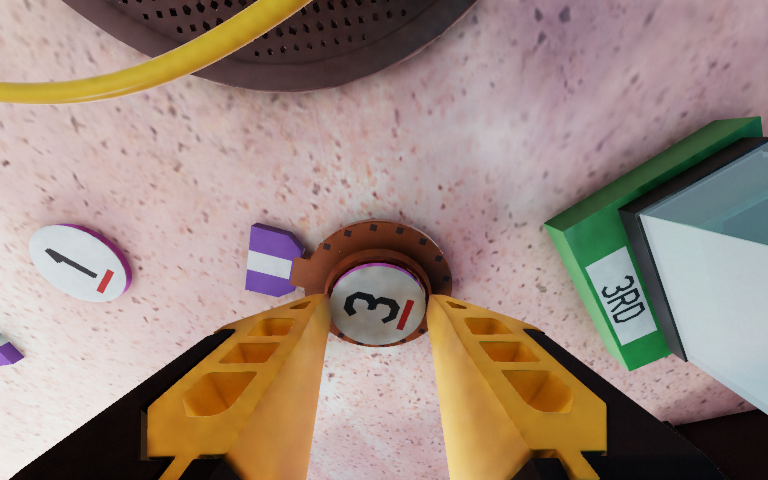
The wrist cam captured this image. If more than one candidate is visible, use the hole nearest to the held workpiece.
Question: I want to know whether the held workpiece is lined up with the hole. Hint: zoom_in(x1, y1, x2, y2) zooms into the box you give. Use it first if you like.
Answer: zoom_in(260, 190, 460, 390)
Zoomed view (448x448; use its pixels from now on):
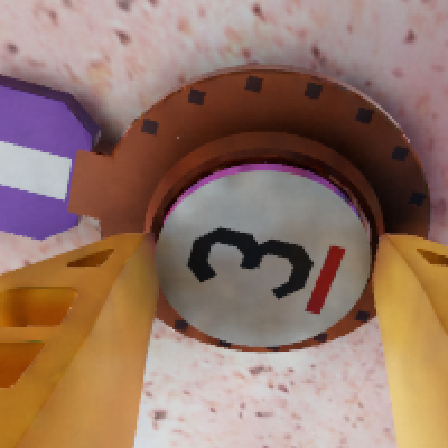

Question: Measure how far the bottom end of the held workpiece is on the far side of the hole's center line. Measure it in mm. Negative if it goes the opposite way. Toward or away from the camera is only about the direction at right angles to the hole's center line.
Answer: -3
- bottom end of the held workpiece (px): x=263, y=254
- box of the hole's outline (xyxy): [159, 158, 367, 331]
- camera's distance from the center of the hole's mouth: 10.7 cm
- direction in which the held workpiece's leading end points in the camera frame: [-0.02, -0.37, 0.93]
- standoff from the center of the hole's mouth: 5 mm
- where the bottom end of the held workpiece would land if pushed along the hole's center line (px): x=264, y=239
